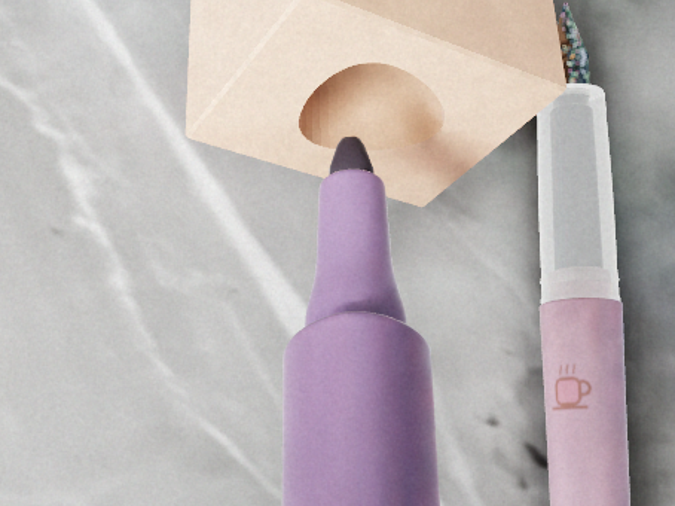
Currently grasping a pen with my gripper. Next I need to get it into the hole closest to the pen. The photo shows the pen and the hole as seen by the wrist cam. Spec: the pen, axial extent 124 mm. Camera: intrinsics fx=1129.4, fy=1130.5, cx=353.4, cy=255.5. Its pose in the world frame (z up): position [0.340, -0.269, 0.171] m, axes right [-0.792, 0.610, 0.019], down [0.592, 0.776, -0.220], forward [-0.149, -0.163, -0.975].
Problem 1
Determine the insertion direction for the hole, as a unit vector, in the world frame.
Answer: [-0.56, -0.78, -0.28]
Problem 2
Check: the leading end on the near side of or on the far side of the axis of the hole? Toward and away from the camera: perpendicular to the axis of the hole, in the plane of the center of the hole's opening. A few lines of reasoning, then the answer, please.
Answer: Leading end at (351, 134), hole at (371, 112)
Gap along the axis ≈ 5.7 mm
Pushed straight in, it lands at (349, 94)
Its miss has a component of 19.1 px to the near side
Scale that way ≈ 5.07 px/mm
Offset = 19.1 / 5.07 = 3.8 mm
Answer: Near side
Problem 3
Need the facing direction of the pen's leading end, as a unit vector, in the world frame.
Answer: [-0.57, -0.77, -0.27]
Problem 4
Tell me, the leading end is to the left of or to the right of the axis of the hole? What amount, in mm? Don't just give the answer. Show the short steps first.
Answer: Leading end at (351, 134), hole at (371, 112)
Gap along the axis ≈ 5.7 mm
Pushed straight in, it lands at (349, 94)
Its miss has a component of 20.9 px left
Scale that way ≈ 8.44 px/mm
Offset = 20.9 / 8.44 = 2.5 mm
Answer: Left, 2.5 mm
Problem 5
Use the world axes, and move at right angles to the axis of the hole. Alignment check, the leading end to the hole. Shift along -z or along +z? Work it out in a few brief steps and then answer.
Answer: Move right ≈ 2.5 mm, along [-0.82, 0.57, 0.04]
Move to the far side ≈ 3.8 mm, along [0.13, 0.25, -0.96]
z: 2.5 × 0.04 + 3.8 × -0.96 = -3.5 mm
Answer: -z
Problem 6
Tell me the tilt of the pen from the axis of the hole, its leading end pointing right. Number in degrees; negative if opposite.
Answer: 1
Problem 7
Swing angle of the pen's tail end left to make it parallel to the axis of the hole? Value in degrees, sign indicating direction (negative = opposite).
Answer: -1
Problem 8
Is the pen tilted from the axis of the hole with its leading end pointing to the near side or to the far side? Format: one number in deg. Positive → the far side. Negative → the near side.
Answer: 0
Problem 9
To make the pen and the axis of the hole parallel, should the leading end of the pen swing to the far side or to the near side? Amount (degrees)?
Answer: 0°
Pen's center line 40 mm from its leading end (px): (360, 473)
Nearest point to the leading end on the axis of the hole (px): (373, 151)
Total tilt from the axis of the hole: 1°
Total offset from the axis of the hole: 4.5 mm
